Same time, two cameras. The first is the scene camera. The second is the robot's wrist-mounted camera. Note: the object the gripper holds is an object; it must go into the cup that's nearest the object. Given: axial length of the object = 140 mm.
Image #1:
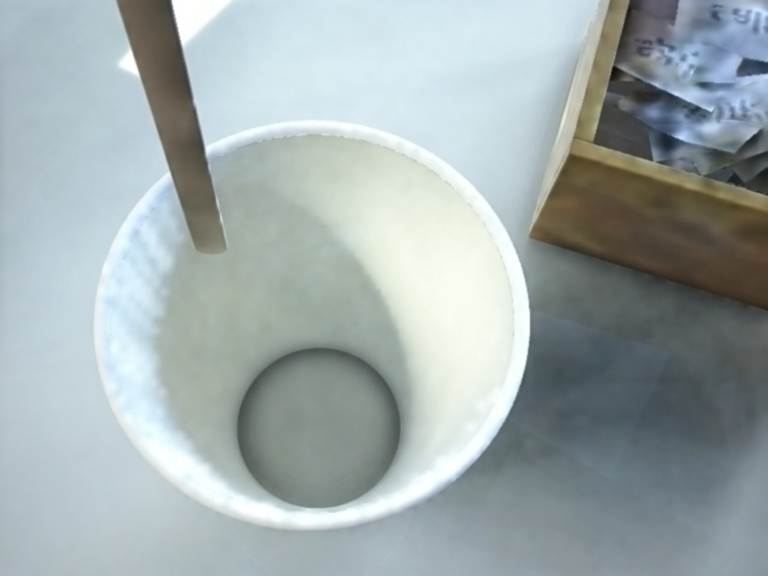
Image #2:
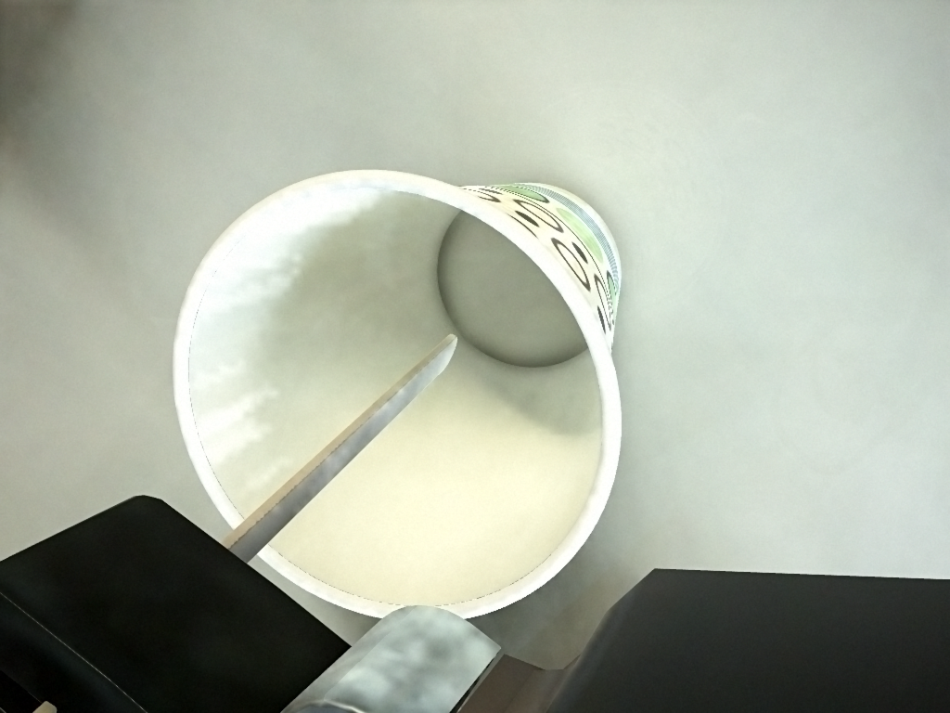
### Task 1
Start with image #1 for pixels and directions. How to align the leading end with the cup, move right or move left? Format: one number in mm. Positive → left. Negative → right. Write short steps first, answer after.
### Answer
Leading end at (212,251), cup at (315,305)
Gap along the axis ≈ 6.1 mm
Pushed straight in, it lands at (216,264)
Its miss has a component of 90.6 px left
Scale that way ≈ 5.02 px/mm
Offset = 90.6 / 5.02 = 18.0 mm
Answer: -18.0
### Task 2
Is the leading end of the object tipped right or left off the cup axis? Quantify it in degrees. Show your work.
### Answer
Leading end at (212,251)
50 mm back along its center line: (174,111)
If it were straight, that would be at (171,112)
The difference has a component of 2.5 px right
At about 7.04 px/mm, that's 2.5 / 7.04 = 0.4 mm
Its back end leans asin(0.4 / 50) = 0° that way
Answer: 0°
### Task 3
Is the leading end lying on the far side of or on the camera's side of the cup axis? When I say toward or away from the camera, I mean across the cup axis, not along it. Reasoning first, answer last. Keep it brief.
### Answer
Image #1: leading end at (212,251), cup at (315,305)
Image #2: leading end at (452,346), cup at (381,411)
Let g be the gap along the axis, d the offset away from image #1's camera, and s the offset to the right in image #1
s ≈ -18.1 mm
In image #1 it looks 11.3 mm out along the axis: 0.35 g + 0.93 d + 0.13 s = 11.3
In image #2 it looks -16.1 mm out along the axis: 0.49 g - 0.49 d + 0.72 s = -16.1
Solving: g = 6.1 mm, d = 12.4 mm
Answer: far side
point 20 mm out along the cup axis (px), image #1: (313,267)
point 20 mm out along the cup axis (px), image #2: (337,452)
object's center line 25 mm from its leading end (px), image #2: (400,395)
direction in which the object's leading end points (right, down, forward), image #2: [0.29, -0.30, 0.91]
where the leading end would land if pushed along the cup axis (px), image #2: (462,337)
